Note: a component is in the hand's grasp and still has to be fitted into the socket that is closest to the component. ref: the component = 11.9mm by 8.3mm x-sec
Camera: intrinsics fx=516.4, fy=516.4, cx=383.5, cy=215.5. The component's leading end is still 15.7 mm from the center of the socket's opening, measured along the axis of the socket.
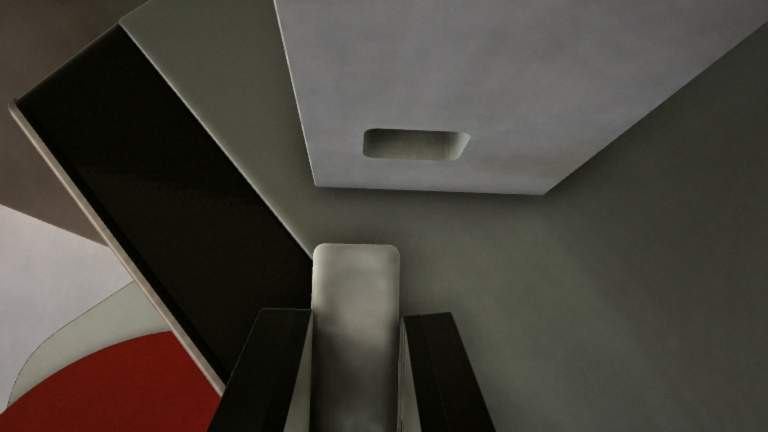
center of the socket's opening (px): [414, 145]
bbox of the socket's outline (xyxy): [362, 127, 473, 161]
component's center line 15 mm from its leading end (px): [354, 353]
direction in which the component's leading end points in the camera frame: [0.02, -0.99, 0.16]
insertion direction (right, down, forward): [0.02, -0.97, 0.24]
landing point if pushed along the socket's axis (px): [360, 143]
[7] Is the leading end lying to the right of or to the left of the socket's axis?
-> left
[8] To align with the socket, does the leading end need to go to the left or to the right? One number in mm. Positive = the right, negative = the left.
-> 8.2
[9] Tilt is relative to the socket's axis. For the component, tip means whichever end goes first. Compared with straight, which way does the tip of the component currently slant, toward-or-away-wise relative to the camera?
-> Toward the camera
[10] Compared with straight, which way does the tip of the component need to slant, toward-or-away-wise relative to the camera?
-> Away from the camera
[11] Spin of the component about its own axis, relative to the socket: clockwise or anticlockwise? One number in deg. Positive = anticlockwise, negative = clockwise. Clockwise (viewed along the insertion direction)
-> 1
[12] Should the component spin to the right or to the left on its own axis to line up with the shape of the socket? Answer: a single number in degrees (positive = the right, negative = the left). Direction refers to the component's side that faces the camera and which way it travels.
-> 1
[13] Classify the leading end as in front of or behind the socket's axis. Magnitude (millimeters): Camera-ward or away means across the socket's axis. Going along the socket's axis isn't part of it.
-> in front, 0.4 mm
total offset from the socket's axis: 8.2 mm
